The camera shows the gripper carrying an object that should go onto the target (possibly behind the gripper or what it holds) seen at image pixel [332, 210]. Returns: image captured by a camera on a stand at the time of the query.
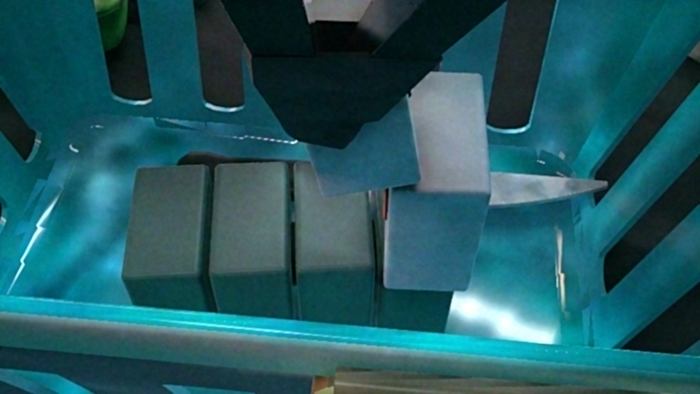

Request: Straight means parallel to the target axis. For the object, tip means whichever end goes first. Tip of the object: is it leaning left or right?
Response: Right.
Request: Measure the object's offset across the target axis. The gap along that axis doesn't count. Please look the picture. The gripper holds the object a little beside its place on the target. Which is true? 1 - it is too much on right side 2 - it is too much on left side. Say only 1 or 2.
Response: 1
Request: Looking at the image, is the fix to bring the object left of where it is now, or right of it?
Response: The fix is to bring it left.
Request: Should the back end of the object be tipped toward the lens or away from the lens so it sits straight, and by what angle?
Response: Toward the lens, 1.7°
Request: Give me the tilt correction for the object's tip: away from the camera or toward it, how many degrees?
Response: Away from the camera, 1.7°
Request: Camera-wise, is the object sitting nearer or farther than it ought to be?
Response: nearer
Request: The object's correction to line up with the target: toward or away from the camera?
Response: Away
